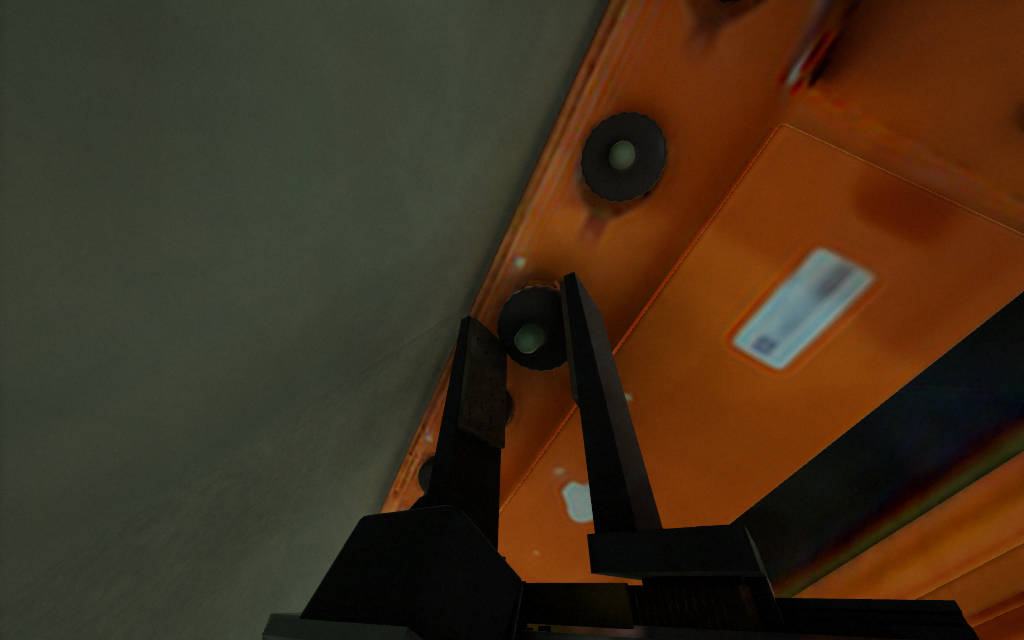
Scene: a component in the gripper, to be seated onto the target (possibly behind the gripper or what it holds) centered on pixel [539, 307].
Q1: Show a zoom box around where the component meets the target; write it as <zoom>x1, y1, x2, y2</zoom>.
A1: <zoom>450, 210, 640, 400</zoom>
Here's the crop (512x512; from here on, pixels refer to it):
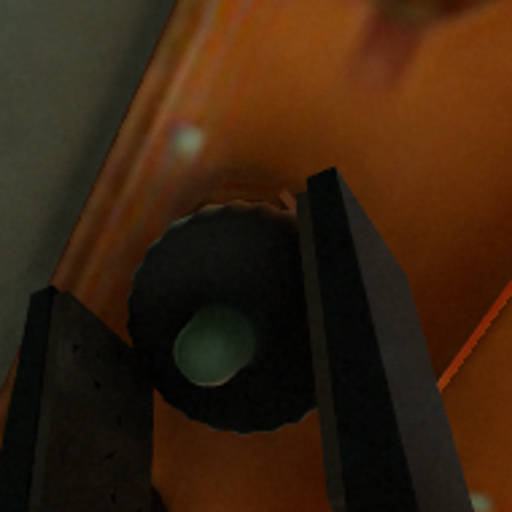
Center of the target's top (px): (241, 262)
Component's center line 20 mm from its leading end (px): (210, 349)
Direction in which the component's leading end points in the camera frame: [0.35, -0.25, 0.90]
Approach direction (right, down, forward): [0.31, -0.31, 0.90]
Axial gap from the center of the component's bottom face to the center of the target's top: 33.2 mm
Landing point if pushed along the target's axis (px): (287, 254)

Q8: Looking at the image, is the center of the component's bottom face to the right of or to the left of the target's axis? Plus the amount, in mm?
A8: Right, 9.0 mm

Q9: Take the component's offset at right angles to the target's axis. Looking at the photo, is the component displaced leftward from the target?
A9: No

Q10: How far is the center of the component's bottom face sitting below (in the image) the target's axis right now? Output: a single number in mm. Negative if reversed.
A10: -2.4

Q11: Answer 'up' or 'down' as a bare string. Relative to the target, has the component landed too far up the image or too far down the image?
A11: up

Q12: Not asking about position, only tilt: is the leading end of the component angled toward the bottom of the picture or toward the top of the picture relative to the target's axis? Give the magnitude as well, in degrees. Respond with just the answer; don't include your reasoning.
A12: Down, 3°

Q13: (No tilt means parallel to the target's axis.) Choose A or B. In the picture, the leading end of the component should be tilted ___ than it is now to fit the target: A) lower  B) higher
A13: B
